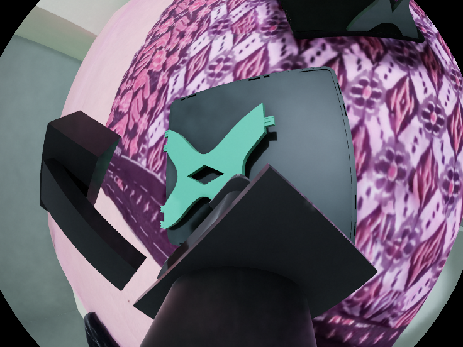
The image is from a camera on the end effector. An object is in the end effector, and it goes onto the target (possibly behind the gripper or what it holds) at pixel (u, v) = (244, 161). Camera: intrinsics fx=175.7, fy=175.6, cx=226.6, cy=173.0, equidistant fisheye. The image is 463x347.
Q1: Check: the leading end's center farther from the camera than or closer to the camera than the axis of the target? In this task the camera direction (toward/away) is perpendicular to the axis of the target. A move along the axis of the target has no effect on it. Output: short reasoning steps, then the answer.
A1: Leading end at (208, 175), target at (244, 161)
Gap along the axis ≈ 16.6 mm
Pushed straight on, it lands at (216, 176)
Its miss has a component of 24.1 px farther from the camera
Scale that way ≈ 0.84 px/mm
Offset = 24.1 / 0.84 = 28.7 mm
Final answer: Farther

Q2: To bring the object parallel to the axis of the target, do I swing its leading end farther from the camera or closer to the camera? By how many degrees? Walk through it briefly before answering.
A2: Leading end at (208, 175)
10 mm back along its center line: (202, 174)
If it were straight, that would be at (203, 174)
The difference has a component of 0.9 px farther from the camera
At about 0.85 px/mm, that's 0.9 / 0.85 = 1.1 mm
Its back end leans asin(1.1 / 10) = 6° that way, so its leading end points closer to the camera
Final answer: 6° farther

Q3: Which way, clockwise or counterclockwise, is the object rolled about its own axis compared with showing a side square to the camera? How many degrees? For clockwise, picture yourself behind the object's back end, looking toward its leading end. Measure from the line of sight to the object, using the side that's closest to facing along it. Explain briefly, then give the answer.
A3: Across its leading end, its midline runs from (208, 236) to (210, 118)
Square to the camera, that would run from (198, 234) to (219, 117)
So it's rolled about 11° counterclockwise
Final answer: 11° counterclockwise
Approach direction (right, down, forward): [0.42, 0.08, 0.90]
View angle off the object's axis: 38°
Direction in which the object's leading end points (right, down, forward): [0.52, 0.12, 0.85]
